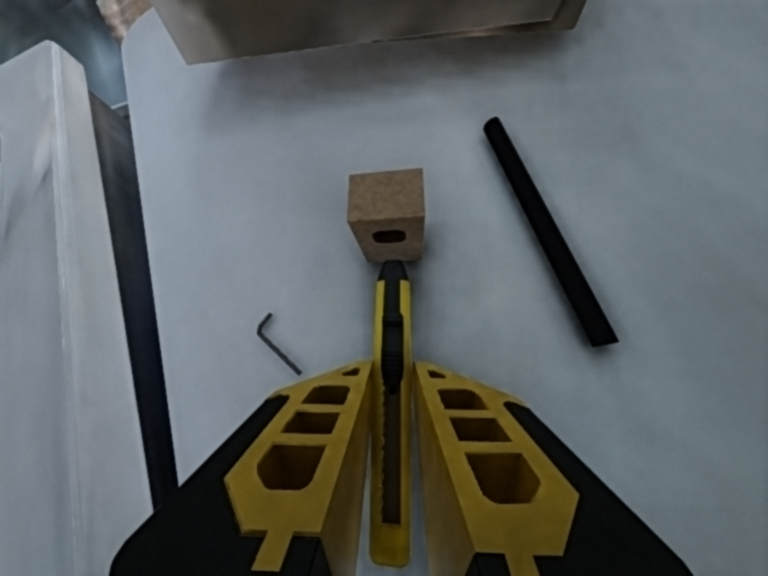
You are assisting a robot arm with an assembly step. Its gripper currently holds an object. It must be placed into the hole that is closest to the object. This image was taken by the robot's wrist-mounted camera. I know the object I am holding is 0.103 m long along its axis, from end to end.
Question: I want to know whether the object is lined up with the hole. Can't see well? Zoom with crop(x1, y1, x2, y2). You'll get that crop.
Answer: crop(240, 170, 470, 400)
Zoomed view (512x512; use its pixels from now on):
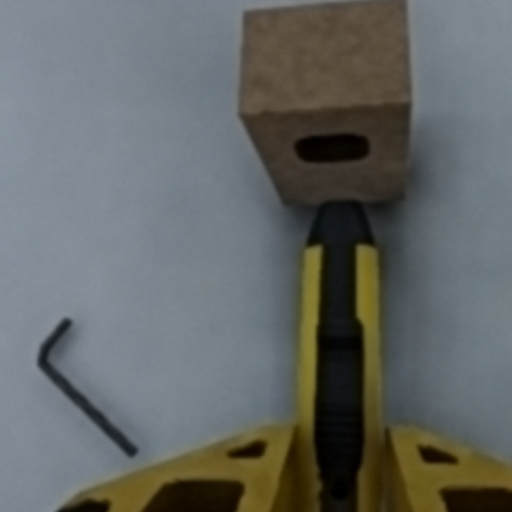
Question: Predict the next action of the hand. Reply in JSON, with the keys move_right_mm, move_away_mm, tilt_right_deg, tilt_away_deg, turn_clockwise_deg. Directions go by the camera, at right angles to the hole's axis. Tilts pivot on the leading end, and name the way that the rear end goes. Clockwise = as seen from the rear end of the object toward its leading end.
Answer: {"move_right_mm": -1.9, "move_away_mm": -2.7, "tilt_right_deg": 1, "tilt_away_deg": 3, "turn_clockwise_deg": 0}
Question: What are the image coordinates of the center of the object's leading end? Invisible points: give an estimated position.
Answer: (341, 207)
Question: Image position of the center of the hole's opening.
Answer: (332, 149)
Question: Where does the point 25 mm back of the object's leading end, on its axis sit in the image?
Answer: (340, 326)
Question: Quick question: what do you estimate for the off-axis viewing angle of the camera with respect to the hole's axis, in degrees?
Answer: 61 deg
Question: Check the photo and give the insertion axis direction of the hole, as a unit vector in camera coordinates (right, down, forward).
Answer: [0.00, -0.96, 0.29]
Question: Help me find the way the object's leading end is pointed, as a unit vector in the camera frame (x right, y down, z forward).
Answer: [0.02, -0.94, 0.34]
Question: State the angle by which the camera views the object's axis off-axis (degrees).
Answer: 64 deg
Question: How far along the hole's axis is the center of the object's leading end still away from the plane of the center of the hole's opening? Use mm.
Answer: 12 mm
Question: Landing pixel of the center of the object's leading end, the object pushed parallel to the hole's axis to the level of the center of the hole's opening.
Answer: (341, 155)
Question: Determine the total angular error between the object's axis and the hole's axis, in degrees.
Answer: 3 deg
